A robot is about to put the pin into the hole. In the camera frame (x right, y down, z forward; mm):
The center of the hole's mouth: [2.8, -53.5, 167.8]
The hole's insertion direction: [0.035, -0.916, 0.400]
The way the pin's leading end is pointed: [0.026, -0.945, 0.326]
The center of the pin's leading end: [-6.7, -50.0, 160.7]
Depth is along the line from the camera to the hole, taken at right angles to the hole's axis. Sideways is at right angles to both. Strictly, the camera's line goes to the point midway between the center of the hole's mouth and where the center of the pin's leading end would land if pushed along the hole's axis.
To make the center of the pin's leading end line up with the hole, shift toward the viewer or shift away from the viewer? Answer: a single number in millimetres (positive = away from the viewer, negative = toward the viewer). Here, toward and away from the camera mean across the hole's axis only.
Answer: 4.7
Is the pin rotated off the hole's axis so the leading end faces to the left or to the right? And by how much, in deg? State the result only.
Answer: 1 degree left
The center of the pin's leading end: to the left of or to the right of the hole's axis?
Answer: left
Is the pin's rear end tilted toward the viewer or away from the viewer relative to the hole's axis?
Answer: away
